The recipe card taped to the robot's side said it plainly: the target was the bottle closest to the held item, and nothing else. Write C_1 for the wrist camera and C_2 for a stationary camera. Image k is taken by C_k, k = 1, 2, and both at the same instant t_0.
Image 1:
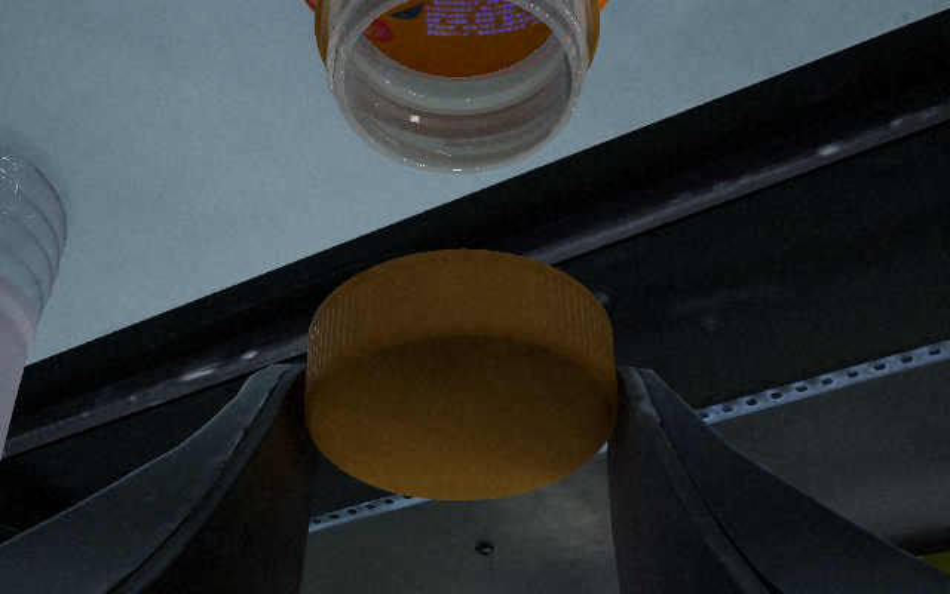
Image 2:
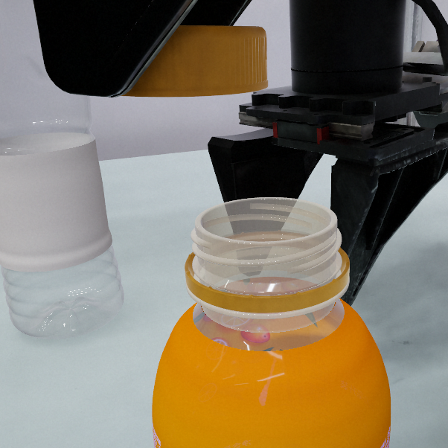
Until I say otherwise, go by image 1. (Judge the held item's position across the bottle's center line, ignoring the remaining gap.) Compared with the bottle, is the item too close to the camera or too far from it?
Too far
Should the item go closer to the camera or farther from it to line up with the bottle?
Closer
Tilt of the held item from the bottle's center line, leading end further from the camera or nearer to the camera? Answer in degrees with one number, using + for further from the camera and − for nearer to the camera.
2
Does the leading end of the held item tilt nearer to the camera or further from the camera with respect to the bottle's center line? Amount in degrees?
Further, 2 degrees
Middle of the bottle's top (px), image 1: (457, 88)
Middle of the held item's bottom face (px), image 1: (460, 350)
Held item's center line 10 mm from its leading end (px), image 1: (461, 414)
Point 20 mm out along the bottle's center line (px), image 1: (457, 198)
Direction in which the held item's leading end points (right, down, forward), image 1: [-0.02, -0.77, 0.64]
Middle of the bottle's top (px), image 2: (266, 216)
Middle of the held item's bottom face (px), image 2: (176, 85)
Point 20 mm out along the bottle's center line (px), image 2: (263, 130)
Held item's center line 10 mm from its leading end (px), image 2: (173, 35)
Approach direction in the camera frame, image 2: [0.02, 0.92, 0.38]
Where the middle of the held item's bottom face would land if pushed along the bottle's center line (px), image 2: (188, 216)
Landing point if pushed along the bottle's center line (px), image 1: (460, 184)
